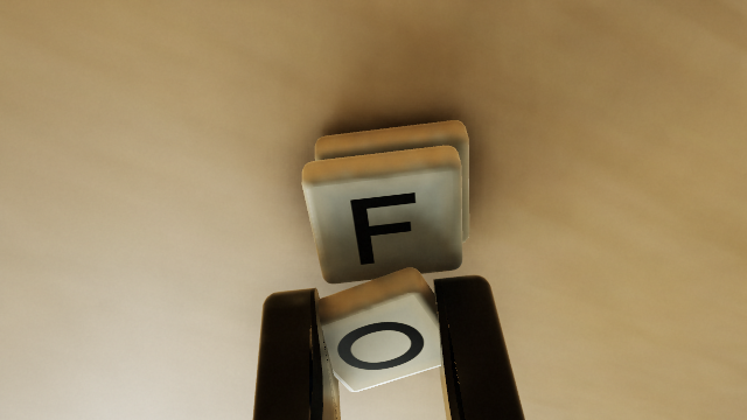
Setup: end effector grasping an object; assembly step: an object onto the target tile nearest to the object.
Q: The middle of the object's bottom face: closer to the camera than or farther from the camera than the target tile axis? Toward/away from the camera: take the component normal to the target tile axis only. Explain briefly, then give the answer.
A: Leading end at [379, 322], target tile at [388, 230]
Gap along the axis ≈ 1.0 mm
Pushed straight on, it lands at [378, 316]
Its miss has a component of 84.8 px farther from the camera
Scale that way ≈ 5.16 px/mm
Offset = 84.8 / 5.16 = 16.4 mm
Answer: Farther
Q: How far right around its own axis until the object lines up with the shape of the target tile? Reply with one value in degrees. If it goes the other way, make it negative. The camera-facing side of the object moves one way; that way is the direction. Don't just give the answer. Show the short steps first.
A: Across its leading end, its midline runs from [319, 342] to [442, 300]
Matched to the target tile, that would run from [312, 329] to [446, 314]
So it's rolled about 20° left
Answer: 20
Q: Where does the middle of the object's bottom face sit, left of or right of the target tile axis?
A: Left
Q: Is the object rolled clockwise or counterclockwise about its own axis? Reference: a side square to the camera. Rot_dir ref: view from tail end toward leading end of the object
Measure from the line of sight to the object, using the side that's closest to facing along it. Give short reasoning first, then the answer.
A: Across its leading end, its midline runs from [319, 342] to [442, 300]
Square to the camera, that would run from [311, 327] to [446, 316]
So it's rolled about 22° counterclockwise
Answer: Counterclockwise
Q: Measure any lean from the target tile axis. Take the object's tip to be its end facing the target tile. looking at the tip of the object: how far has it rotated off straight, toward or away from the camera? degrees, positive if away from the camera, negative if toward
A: -3°
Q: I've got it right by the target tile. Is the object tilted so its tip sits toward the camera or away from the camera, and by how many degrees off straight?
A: Tip toward the camera, 3°
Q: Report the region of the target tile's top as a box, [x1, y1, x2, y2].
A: [298, 160, 464, 289]
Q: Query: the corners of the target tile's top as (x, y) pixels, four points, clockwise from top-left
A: [298, 180], [463, 160], [464, 272], [323, 289]
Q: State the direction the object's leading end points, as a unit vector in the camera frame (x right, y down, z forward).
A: [-0.06, -0.70, 0.72]
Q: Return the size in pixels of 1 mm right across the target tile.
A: 8.1
